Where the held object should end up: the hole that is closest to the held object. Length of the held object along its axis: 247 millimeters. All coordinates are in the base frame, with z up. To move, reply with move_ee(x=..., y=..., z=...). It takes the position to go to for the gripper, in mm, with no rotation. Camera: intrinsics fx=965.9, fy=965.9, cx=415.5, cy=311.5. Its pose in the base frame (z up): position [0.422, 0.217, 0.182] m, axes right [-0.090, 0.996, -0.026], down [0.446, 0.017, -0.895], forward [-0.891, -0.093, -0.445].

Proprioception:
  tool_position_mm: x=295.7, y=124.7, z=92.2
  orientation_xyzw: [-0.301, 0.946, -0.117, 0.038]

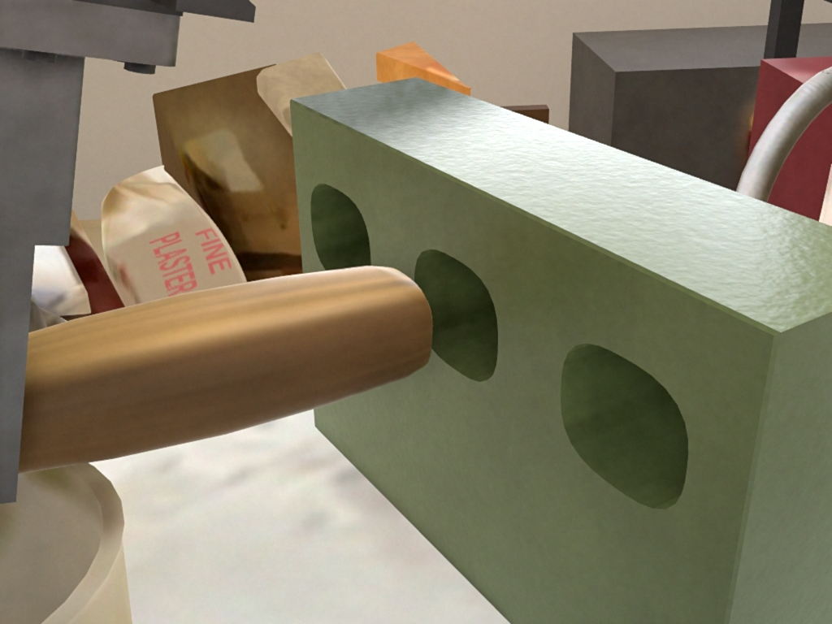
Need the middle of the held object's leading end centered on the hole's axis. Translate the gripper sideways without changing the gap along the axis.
move_ee(x=295.5, y=124.5, z=88.9)
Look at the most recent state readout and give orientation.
[-0.301, 0.946, -0.117, 0.038]
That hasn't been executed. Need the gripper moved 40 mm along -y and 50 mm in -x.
move_ee(x=245.7, y=84.7, z=92.2)
